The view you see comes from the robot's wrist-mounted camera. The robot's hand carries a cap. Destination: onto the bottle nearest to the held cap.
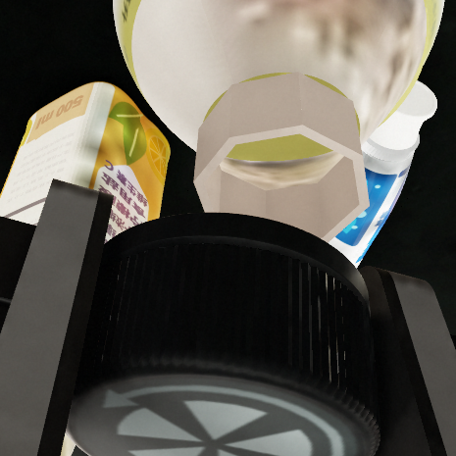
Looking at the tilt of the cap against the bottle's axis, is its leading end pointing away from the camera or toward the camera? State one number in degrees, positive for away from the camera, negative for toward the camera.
-4
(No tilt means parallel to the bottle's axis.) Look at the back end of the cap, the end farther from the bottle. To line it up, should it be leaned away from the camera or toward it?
Toward it
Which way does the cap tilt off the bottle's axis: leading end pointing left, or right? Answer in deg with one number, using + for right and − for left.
2
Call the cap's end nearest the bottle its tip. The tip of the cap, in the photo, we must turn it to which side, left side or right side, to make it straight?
left
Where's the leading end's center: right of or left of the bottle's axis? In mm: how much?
Left, 7.4 mm
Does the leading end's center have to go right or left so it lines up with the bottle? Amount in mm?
Right, 7.4 mm
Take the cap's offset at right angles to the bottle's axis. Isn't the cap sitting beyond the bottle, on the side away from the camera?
No
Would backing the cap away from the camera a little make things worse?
No
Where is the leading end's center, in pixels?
[223, 302]
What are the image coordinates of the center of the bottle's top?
[282, 194]
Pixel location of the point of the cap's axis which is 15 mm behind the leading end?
[213, 432]
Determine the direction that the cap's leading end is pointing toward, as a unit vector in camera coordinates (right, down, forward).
[0.11, -0.73, 0.67]
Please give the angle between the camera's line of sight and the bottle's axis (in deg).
44°
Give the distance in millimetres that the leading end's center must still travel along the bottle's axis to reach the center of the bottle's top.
25.2 mm
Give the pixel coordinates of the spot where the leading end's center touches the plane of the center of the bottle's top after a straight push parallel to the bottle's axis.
[230, 156]
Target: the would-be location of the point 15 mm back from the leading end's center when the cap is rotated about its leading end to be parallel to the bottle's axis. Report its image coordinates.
[217, 428]
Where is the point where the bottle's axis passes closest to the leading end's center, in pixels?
[287, 341]
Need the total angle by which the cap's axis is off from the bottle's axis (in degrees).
4°
